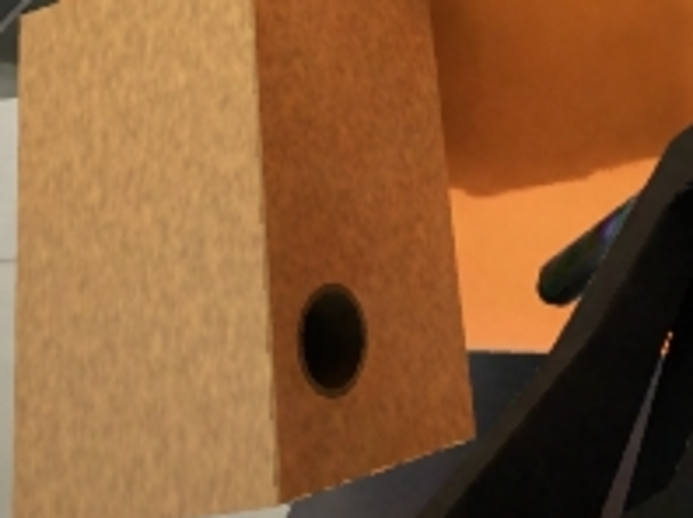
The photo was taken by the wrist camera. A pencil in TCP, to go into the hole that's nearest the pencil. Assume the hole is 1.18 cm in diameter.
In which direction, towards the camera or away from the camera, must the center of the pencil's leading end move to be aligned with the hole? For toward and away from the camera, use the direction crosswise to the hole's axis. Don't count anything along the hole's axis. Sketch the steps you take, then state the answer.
Leading end at [545, 292], hole at [333, 339]
Gap along the axis ≈ 30.5 mm
Pushed straight in, it lands at [357, 329]
Its miss has a component of 25.0 px away from the camera
Scale that way ≈ 5.01 px/mm
Offset = 25.0 / 5.01 = 5.0 mm
Final answer: towards
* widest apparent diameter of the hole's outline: 100 px
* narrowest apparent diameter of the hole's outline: 61 px
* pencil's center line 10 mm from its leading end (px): [600, 251]
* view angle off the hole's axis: 49°
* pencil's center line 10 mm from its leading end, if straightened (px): [612, 279]
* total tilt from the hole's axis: 21°
